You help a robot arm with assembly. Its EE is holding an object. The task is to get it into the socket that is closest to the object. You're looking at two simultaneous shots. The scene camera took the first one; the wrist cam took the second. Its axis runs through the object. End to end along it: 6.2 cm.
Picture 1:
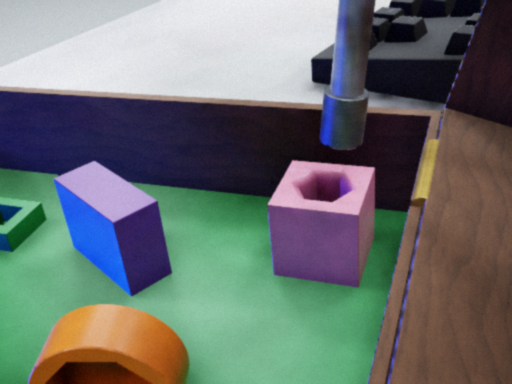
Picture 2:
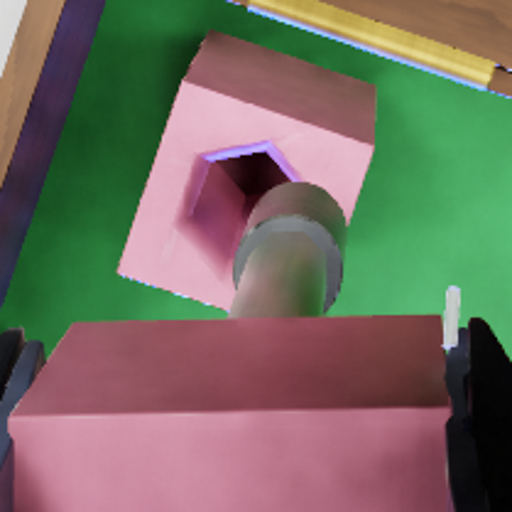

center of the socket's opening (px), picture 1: (322, 185)
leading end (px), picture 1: (340, 140)
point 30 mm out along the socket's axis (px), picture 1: (319, 89)
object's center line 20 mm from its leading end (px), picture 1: (349, 68)
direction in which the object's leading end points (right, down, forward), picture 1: [-0.03, 0.85, 0.52]
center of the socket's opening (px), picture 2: (245, 210)
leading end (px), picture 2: (297, 232)
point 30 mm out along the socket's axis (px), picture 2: (214, 324)
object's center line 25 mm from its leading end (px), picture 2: (278, 309)
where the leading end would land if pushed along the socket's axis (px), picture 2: (307, 173)
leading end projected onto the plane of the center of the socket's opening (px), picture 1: (342, 198)
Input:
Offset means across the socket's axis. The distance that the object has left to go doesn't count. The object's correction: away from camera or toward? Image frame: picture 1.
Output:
Away from the camera.
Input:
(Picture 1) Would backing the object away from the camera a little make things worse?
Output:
No
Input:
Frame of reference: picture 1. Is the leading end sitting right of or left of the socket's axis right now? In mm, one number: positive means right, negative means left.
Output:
5.4
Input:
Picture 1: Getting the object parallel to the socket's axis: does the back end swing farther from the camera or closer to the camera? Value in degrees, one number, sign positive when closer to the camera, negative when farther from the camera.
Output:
1
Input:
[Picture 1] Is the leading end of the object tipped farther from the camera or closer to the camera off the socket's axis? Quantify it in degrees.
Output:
1° closer
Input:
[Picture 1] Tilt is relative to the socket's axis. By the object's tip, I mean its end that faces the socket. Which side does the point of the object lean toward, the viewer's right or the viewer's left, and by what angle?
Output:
The viewer's left, 7°
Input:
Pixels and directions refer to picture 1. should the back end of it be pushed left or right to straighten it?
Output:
left
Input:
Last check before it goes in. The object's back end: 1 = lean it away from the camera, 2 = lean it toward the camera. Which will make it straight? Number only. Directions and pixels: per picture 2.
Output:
1
